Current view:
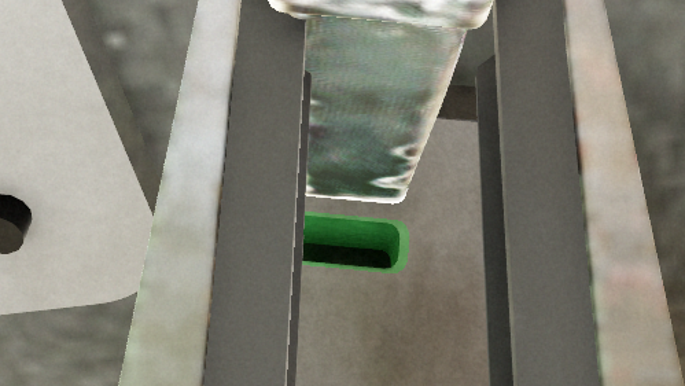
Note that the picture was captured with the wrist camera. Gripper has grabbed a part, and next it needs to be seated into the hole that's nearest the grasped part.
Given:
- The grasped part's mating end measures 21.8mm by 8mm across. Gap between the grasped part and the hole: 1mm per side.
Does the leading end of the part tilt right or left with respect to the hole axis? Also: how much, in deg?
left, 1°
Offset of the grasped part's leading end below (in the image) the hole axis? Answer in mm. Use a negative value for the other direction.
-6.9
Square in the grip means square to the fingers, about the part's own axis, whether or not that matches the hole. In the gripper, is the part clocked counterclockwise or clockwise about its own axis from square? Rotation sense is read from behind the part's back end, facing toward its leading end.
clockwise
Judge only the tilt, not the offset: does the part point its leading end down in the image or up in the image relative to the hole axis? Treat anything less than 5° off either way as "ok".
ok
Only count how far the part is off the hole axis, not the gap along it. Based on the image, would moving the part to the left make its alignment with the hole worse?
No
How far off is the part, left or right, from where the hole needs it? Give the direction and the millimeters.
0.9 mm right
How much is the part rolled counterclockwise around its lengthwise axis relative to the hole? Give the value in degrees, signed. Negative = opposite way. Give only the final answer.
1
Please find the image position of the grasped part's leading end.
(351, 182)
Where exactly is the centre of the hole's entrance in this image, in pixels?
(344, 241)
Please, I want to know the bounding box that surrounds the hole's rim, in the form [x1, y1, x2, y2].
[290, 215, 399, 268]
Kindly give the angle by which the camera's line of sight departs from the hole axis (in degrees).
11°
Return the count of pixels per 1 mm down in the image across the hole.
4.5
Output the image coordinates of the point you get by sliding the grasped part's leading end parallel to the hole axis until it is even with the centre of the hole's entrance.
(349, 210)
